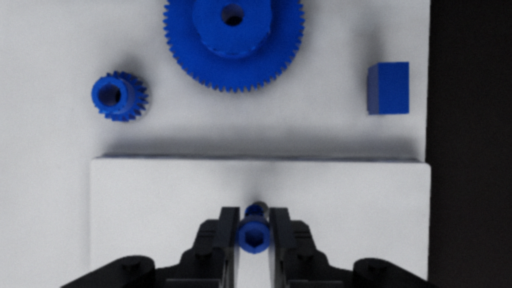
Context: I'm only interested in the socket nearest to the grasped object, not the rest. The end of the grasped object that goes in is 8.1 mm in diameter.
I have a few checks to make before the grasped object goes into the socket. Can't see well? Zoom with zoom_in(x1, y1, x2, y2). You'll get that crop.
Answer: zoom_in(200, 170, 300, 270)
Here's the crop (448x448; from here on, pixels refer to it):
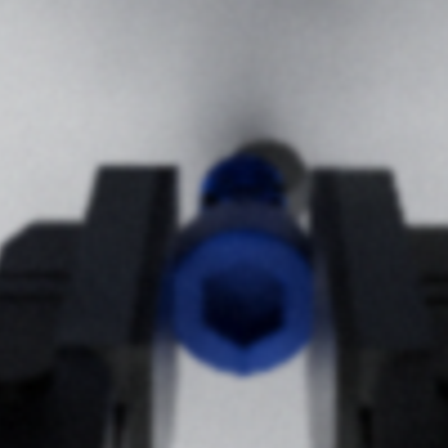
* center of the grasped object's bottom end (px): (242, 193)
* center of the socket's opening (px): (266, 186)
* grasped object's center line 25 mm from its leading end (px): (243, 289)

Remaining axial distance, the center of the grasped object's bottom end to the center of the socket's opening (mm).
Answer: Can't tell exactly when looking along the axis: roughly 0 to 6 mm. A look from the side would help.
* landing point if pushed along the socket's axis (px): (242, 186)
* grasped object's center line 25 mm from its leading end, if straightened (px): (240, 255)

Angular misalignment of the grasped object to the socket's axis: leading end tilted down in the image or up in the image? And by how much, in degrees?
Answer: up, 7°

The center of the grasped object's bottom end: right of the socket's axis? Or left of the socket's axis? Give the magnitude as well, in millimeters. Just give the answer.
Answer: left, 2 mm
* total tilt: 7°
